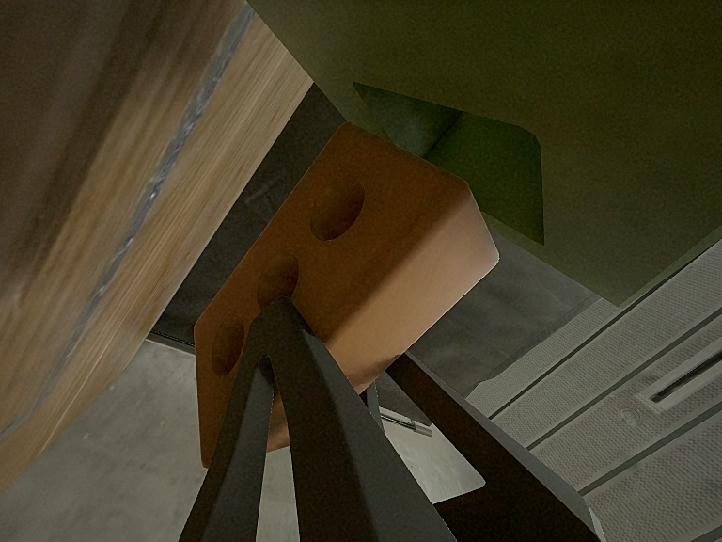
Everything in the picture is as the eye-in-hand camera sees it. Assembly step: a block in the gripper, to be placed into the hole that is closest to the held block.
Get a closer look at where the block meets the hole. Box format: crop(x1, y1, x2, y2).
crop(240, 0, 690, 450)
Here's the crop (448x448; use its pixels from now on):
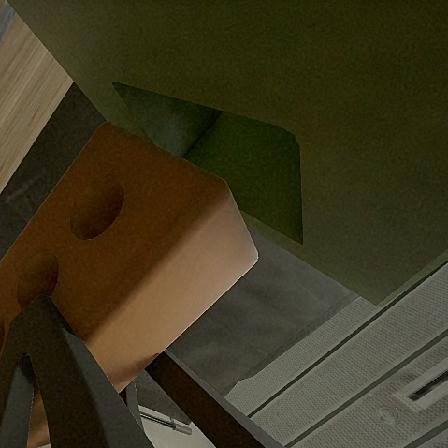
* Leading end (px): [182, 183]
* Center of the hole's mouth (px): [204, 161]
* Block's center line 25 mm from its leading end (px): [130, 243]
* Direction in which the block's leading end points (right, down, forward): [0.65, -0.73, -0.22]
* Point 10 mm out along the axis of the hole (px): [180, 189]
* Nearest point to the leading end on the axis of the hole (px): [185, 182]
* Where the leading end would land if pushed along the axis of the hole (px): [200, 163]
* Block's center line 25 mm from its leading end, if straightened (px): [131, 243]

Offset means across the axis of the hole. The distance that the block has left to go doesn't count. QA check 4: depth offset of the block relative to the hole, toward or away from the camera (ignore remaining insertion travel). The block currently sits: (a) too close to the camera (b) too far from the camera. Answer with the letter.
b

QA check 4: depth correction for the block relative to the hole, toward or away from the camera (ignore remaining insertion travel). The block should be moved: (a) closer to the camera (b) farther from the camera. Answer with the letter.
a

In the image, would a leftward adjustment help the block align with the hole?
No
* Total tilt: 1 degree
